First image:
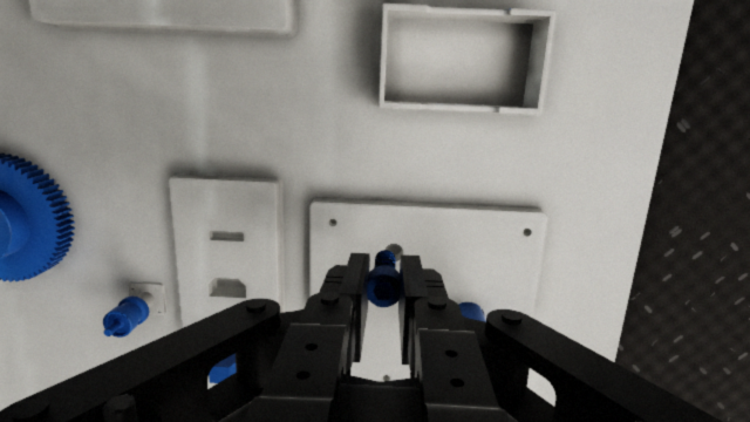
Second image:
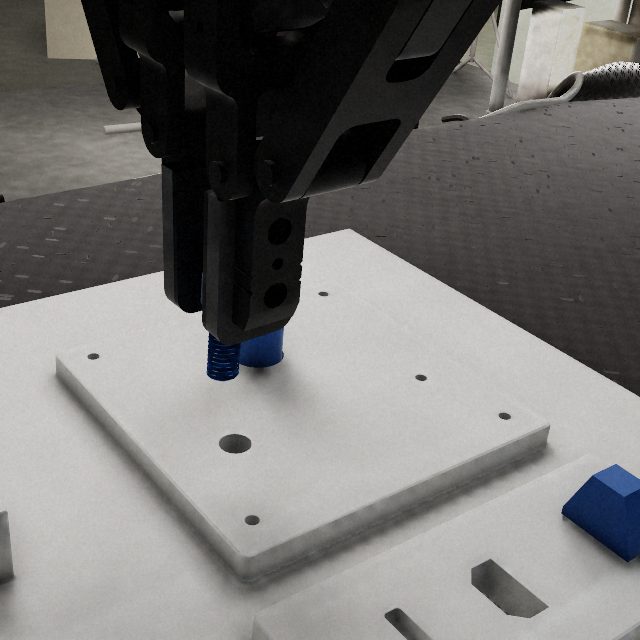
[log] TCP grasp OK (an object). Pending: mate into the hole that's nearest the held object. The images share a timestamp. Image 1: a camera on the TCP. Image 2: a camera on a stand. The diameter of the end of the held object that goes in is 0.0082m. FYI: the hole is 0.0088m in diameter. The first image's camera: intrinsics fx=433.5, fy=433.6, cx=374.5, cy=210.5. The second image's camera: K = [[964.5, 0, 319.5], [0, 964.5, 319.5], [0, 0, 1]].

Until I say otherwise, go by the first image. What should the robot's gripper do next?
Move the object 3.7 mm right and 7.8 mm away from the camera. Then guide it straight in.
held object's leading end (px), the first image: (385, 259)
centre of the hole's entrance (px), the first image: (393, 252)
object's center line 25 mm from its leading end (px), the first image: (383, 287)
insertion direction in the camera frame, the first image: [0.03, -0.27, 0.96]
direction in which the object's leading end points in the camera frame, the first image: [0.04, -0.29, 0.96]
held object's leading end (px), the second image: (222, 373)
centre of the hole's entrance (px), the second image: (235, 443)
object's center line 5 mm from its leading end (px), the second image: (223, 357)
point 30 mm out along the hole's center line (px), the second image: (239, 350)
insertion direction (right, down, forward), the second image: [-0.08, 0.88, 0.48]
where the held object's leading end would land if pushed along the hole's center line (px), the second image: (219, 459)
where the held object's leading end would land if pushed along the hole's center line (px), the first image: (385, 237)
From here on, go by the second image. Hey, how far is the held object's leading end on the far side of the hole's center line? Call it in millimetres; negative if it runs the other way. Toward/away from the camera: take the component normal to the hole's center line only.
-7.6
